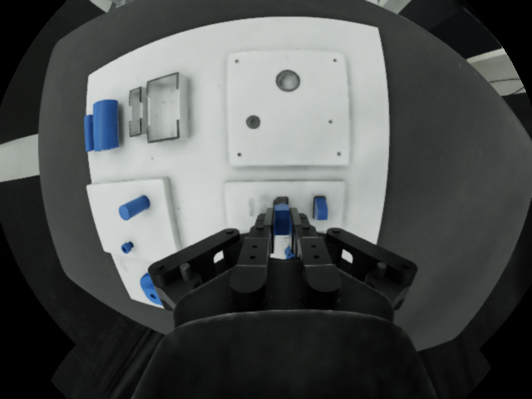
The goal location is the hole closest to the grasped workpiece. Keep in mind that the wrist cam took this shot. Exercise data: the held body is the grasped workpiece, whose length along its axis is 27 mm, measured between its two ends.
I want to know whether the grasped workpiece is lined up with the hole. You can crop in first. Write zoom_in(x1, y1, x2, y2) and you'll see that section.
zoom_in(230, 170, 330, 270)
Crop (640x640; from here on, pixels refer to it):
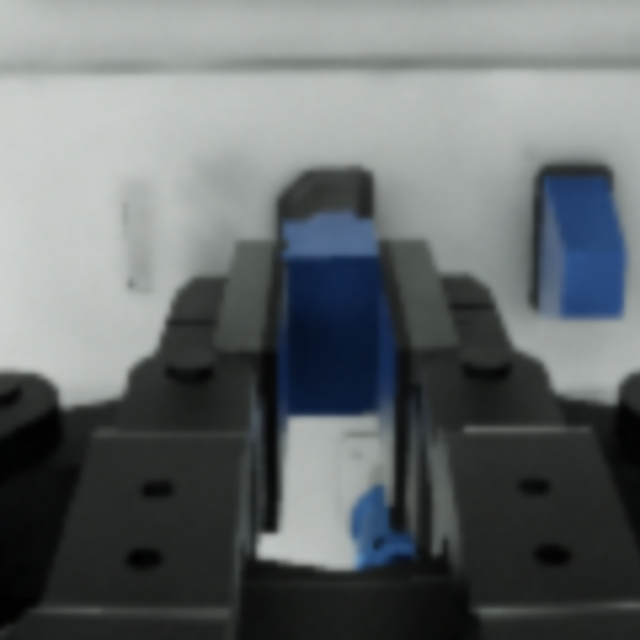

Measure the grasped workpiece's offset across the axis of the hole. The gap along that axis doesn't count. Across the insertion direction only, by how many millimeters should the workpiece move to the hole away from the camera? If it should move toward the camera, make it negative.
-2 mm

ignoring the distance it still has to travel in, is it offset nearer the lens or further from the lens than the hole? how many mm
further from the lens, 2 mm

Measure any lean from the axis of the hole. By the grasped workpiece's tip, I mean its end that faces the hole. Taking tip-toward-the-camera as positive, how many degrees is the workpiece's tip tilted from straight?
-3.3 degrees

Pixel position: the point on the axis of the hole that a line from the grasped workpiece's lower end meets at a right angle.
(325, 255)

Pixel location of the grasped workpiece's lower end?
(328, 271)

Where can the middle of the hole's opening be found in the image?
(325, 243)

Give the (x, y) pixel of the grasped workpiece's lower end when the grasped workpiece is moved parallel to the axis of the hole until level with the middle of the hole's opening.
(328, 258)

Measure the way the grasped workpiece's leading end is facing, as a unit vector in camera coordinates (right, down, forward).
[0.06, -0.23, 0.97]
